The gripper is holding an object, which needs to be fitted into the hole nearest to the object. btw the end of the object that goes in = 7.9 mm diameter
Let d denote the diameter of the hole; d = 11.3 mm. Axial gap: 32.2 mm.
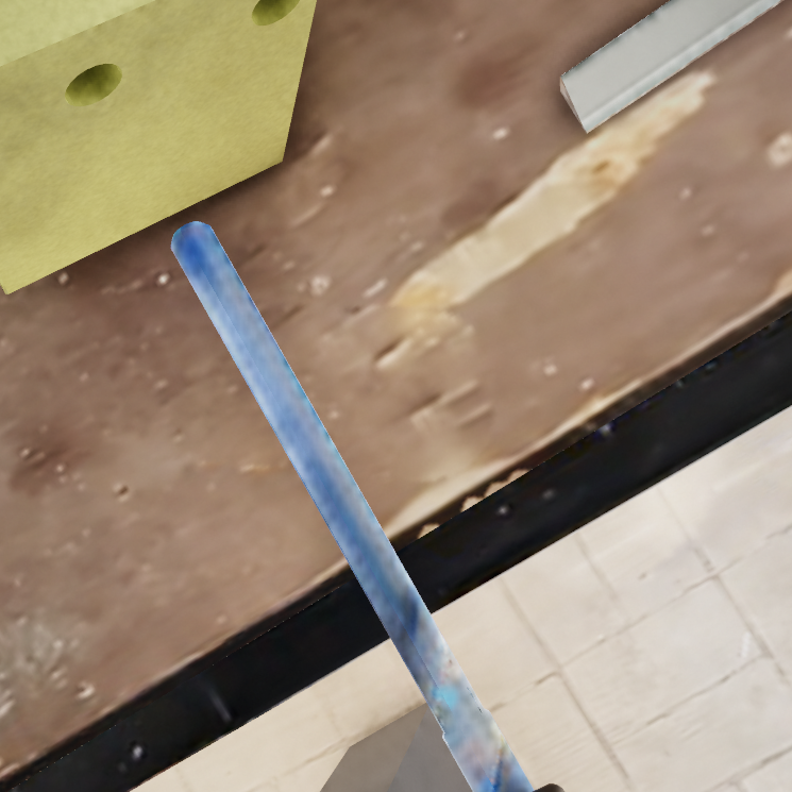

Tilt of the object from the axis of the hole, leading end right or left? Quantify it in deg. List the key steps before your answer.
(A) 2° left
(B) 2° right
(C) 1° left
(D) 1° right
Leading end at (187, 231)
50 mm back along its center line: (326, 478)
If it were straight, that would be at (334, 475)
The difference has a component of 8.3 px left
At about 5.78 px/mm, that's 8.3 / 5.78 = 1.4 mm
Its back end leans asin(1.4 / 50) = 2° that way, so its leading end points right
Answer: B
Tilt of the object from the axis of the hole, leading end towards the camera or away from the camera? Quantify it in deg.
Away, 3°
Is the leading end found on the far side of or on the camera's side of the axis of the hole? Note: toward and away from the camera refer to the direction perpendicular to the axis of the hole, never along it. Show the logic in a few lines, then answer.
Leading end at (187, 231), hole at (93, 85)
Gap along the axis ≈ 32.2 mm
Pushed straight in, it lands at (92, 73)
Its miss has a component of 10.5 px towards the camera
Scale that way ≈ 3.01 px/mm
Offset = 10.5 / 3.01 = 3.5 mm
Answer: Camera's side
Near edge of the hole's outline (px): (84, 70)
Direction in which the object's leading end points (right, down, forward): [-0.49, -0.87, 0.06]
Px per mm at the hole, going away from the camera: 3.0
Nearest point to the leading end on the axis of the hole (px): (186, 239)
